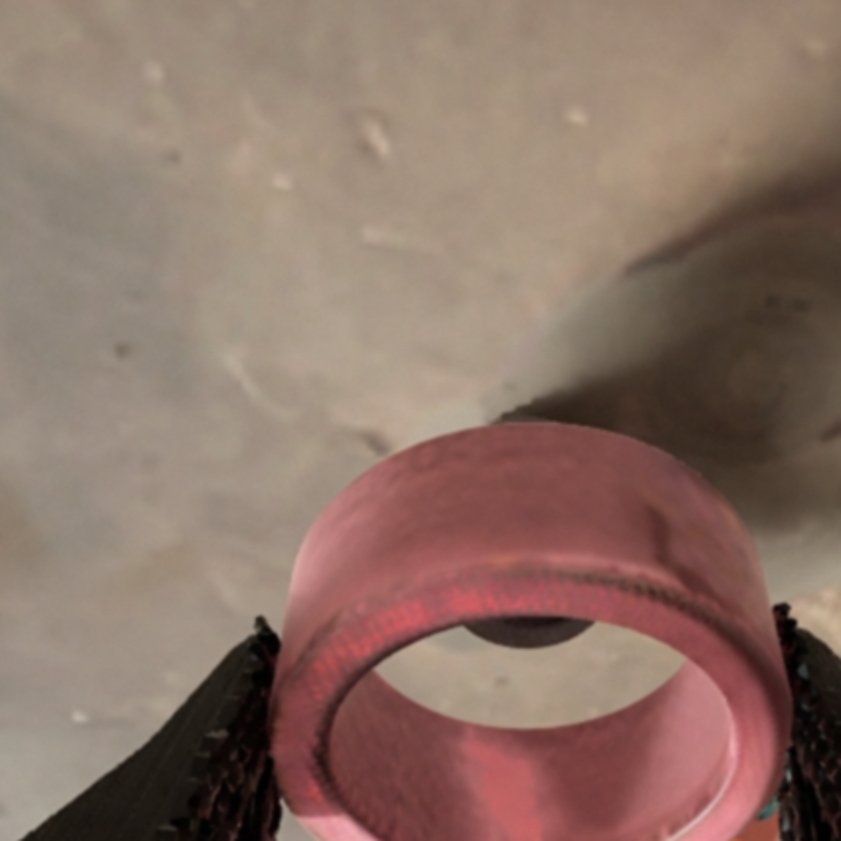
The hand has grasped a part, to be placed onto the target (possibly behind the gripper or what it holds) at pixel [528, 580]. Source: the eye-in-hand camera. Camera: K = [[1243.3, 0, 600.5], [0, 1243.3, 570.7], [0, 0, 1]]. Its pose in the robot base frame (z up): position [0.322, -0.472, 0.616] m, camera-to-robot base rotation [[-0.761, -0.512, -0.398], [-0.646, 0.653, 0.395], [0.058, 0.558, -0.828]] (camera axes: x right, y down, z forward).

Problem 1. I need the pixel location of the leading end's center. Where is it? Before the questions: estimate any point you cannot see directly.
(530, 609)

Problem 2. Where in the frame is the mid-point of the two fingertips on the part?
(531, 654)

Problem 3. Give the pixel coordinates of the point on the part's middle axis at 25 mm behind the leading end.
(533, 739)

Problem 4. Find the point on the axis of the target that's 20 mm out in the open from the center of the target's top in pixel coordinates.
(529, 660)

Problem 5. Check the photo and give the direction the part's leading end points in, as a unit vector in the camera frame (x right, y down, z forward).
[-0.06, -0.68, 0.73]

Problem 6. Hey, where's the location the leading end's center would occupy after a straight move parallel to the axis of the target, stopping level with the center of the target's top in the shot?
(529, 580)

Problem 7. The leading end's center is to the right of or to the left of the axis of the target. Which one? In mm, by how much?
right, 0.3 mm

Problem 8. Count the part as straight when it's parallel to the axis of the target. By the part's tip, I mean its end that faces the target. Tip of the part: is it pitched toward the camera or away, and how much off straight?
Toward, 9°

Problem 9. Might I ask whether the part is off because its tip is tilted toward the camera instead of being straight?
Yes

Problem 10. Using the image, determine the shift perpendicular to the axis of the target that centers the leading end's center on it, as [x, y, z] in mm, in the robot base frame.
[0.2, 0.2, 0.0]

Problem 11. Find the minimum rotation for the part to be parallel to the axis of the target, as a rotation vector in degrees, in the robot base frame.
[7, 6, 0]

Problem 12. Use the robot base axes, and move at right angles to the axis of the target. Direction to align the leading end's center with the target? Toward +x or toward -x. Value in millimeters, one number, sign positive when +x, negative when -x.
0.2

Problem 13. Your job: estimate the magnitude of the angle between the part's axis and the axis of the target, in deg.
9°
